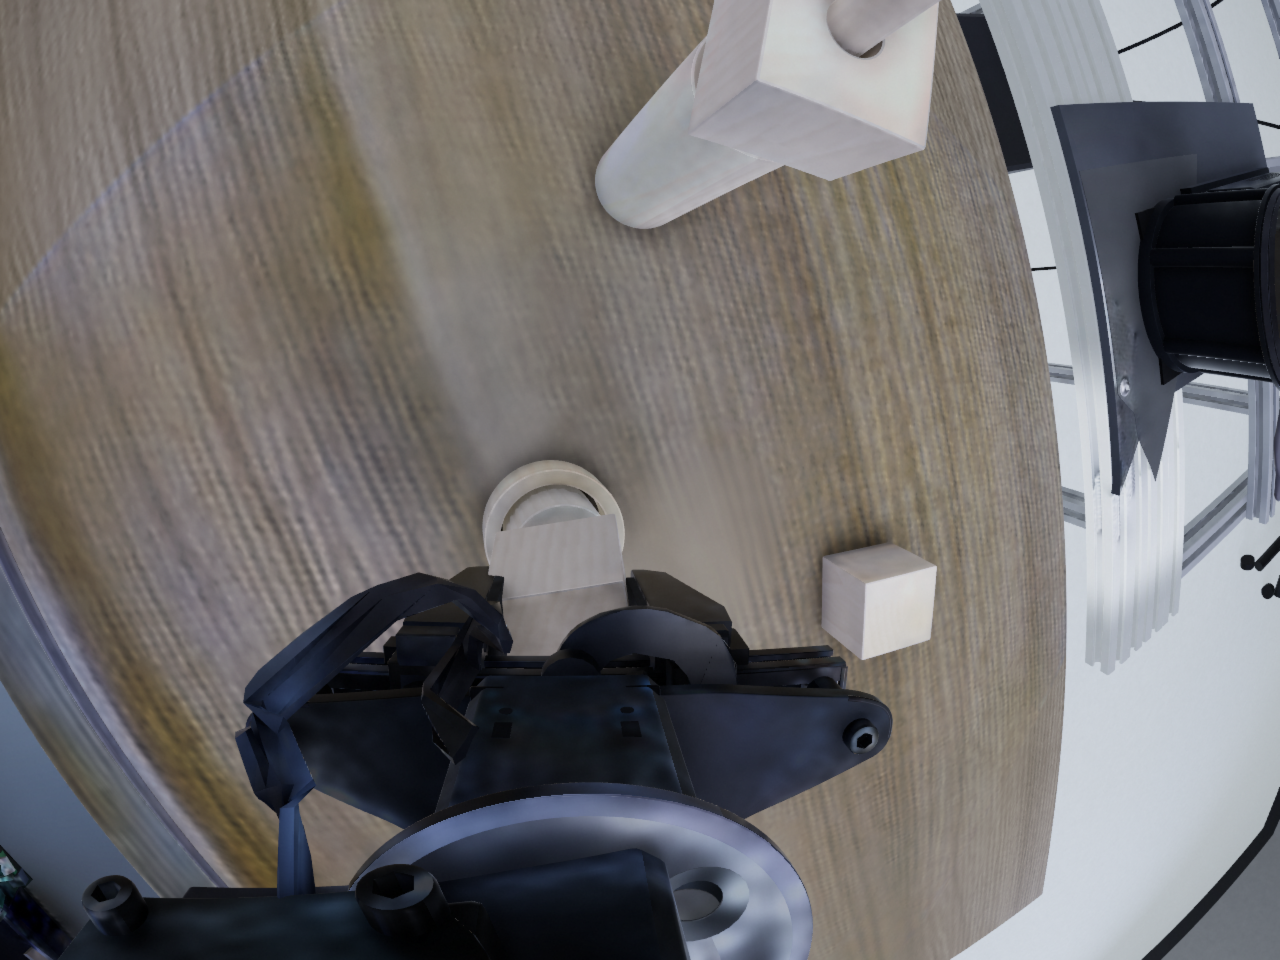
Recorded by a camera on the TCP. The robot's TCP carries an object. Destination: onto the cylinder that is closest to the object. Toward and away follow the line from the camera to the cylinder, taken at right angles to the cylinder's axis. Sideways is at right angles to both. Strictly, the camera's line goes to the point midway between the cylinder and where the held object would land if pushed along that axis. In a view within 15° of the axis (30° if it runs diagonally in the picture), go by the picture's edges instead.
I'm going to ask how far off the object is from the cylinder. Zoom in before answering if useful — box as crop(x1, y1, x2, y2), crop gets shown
crop(390, 440, 660, 710)
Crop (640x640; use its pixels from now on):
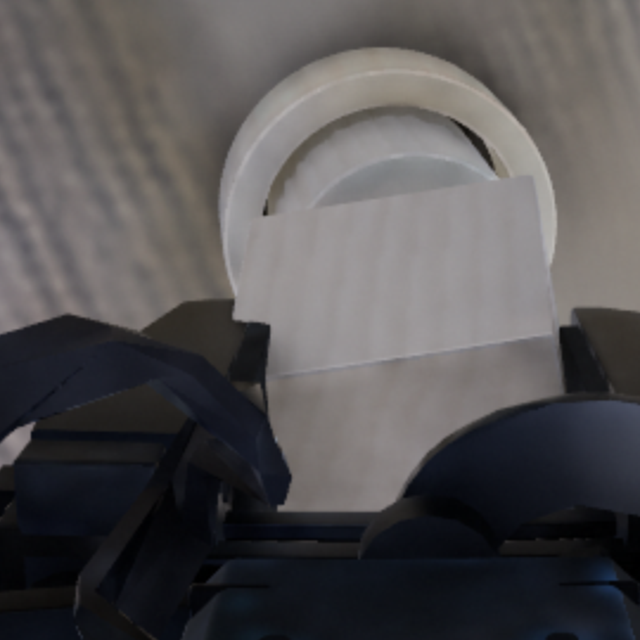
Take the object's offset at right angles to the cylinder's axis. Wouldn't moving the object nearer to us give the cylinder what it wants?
No
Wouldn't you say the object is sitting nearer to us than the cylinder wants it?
Yes
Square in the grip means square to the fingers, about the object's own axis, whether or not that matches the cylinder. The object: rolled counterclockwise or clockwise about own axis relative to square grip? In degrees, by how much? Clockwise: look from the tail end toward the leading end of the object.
Counterclockwise, 10 degrees
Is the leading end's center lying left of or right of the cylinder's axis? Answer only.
Left
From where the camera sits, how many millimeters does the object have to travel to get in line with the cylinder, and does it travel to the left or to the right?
1.3 mm, to the right
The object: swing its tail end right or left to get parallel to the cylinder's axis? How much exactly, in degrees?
Right, 13 degrees
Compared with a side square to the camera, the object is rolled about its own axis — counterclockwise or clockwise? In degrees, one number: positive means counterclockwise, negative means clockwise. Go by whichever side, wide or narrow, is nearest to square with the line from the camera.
11
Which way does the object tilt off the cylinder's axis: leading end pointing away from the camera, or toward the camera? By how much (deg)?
Toward, 8 degrees
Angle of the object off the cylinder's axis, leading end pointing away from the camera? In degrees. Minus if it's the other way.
-8
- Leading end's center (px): [416, 315]
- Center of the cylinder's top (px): [412, 277]
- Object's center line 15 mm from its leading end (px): [417, 398]
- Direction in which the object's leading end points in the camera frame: [-0.10, -0.42, 0.90]
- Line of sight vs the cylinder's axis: 21 degrees
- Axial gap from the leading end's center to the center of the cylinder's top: 0.0129 m
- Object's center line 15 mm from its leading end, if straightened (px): [440, 368]
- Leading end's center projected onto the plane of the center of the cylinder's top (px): [399, 275]
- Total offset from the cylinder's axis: 0.0015 m
